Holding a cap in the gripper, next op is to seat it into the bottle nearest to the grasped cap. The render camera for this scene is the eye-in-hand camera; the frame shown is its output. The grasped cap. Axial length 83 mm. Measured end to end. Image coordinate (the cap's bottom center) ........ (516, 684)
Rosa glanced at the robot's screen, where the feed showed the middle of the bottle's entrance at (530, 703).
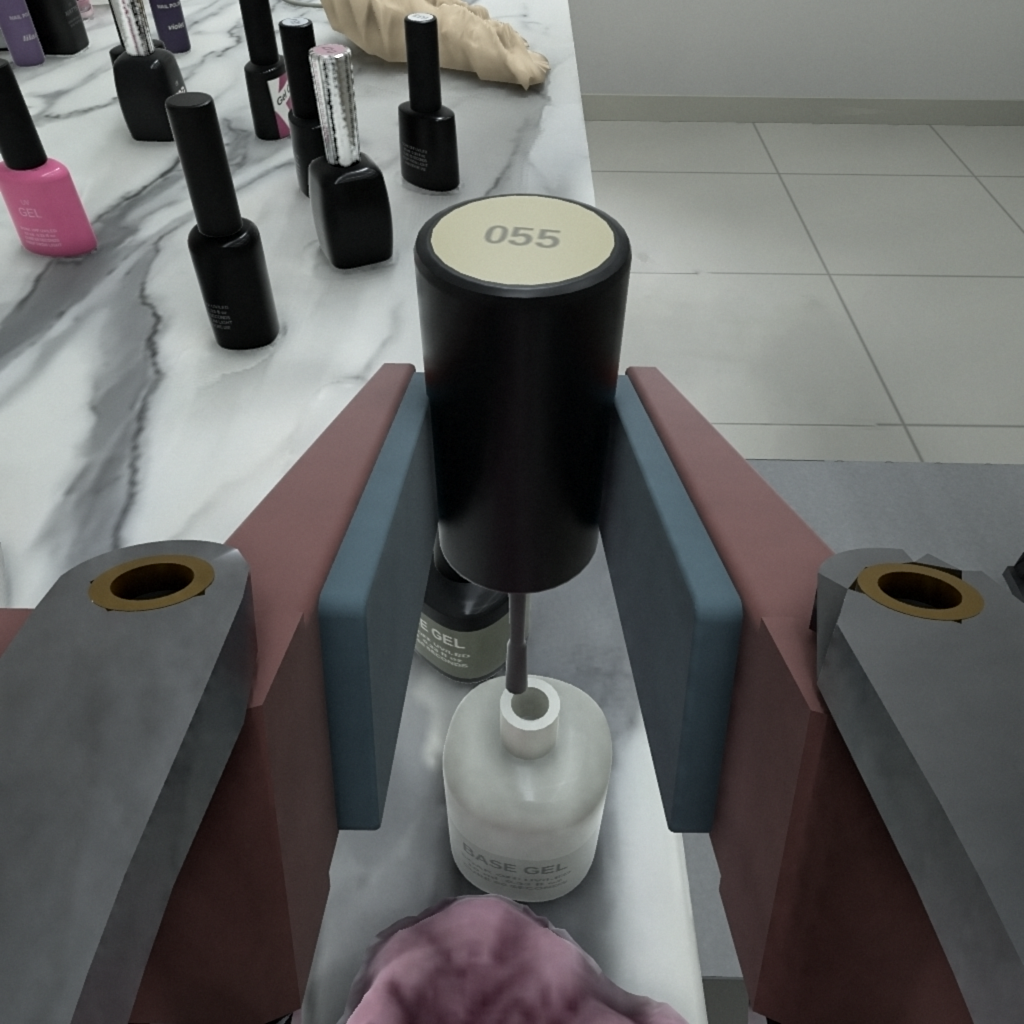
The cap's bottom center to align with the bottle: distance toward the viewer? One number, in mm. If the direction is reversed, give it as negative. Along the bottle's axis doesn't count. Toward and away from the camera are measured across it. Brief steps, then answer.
Bottom at (516, 684), bottle at (530, 703)
Gap along the axis ≈ 11.2 mm
Pushed straight in, it lands at (515, 718)
Its miss has a component of 15.8 px toward the viewer
Scale that way ≈ 4.79 px/mm
Offset = 15.8 / 4.79 = 3.3 mm
=> -3.3
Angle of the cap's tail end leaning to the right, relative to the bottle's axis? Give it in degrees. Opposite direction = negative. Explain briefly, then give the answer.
Bottom at (516, 684)
50 mm back along its center line: (519, 472)
If it were straight, that would be at (521, 472)
The difference has a component of 2.2 px to the left
At about 7.68 px/mm, that's 2.2 / 7.68 = 0.3 mm
Its tail end leans asin(0.3 / 50) = 0° that way
=> 0
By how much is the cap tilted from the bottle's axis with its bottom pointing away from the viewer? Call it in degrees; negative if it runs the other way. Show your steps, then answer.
If it were straight, the cap would be seen about 33° from end-on
It's seen about 33° from end-on
Its tail end leans 33 - 33 = 0°
=> 0
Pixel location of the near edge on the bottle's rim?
(529, 720)
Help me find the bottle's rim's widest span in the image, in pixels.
39
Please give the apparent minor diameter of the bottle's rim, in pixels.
33
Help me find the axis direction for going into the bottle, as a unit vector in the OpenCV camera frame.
[-0.01, 0.70, 0.71]
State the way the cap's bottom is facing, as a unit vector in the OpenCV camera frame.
[0.00, 0.70, 0.71]
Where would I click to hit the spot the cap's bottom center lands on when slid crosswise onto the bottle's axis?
(531, 669)
